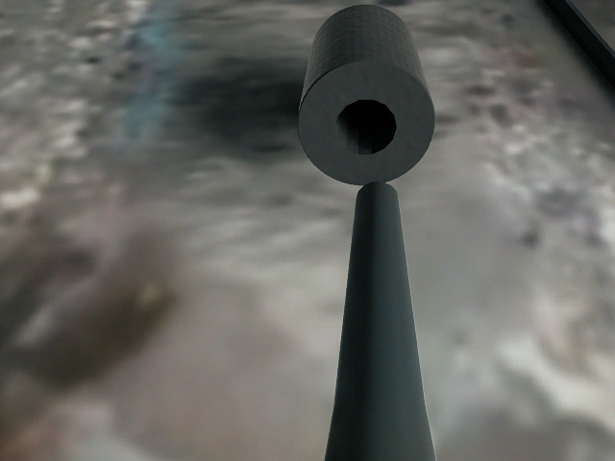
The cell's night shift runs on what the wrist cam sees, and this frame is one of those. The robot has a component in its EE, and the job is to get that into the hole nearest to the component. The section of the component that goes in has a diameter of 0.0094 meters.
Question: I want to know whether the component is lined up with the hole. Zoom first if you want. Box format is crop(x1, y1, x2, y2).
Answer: crop(180, 40, 510, 370)
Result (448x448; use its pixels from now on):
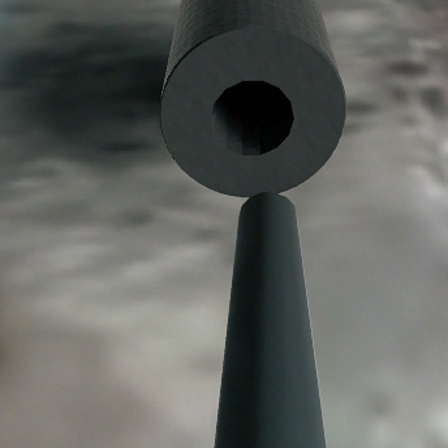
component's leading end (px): (267,215)
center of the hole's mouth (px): (251,119)
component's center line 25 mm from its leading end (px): (269,356)
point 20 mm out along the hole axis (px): (254,181)
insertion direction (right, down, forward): [0.07, -0.59, 0.80]
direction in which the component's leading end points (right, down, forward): [0.09, -0.64, 0.76]
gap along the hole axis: 28.4 mm
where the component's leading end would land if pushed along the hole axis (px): (261,121)
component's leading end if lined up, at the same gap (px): (256,213)

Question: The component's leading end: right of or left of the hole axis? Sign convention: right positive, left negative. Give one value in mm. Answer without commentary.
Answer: 1.5

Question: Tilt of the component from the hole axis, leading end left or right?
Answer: right

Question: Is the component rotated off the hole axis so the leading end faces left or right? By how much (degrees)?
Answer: right, 2°

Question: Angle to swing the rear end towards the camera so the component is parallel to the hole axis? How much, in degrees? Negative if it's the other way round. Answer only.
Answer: 4

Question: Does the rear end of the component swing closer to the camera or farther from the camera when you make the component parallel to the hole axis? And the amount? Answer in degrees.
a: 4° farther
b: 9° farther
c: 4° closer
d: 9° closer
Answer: c
